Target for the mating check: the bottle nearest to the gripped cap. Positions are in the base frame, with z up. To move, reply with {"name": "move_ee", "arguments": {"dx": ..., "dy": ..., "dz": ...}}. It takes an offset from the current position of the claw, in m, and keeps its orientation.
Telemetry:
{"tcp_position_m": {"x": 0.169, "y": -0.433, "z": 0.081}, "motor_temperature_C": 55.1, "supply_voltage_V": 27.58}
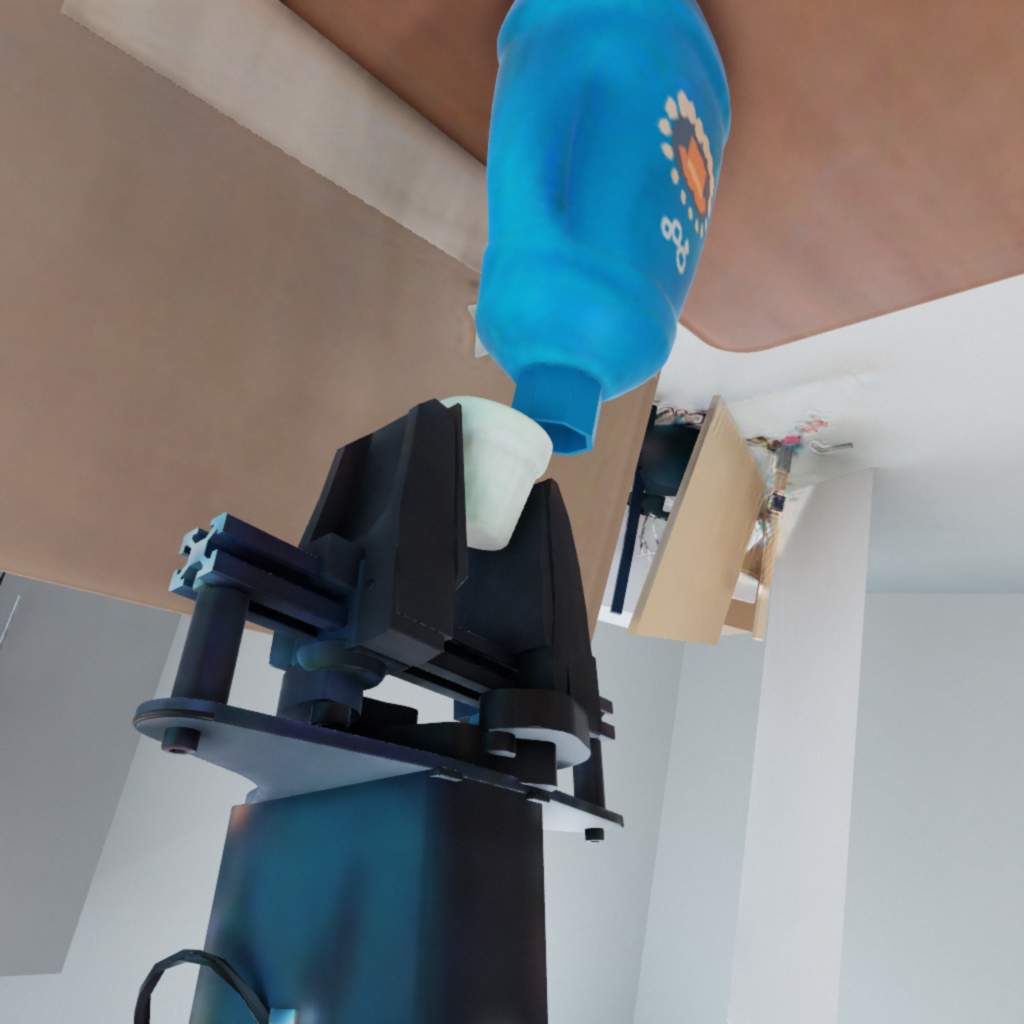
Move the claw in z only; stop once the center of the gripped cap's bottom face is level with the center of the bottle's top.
{"name": "move_ee", "arguments": {"dx": 0.000, "dy": 0.000, "dz": -0.006}}
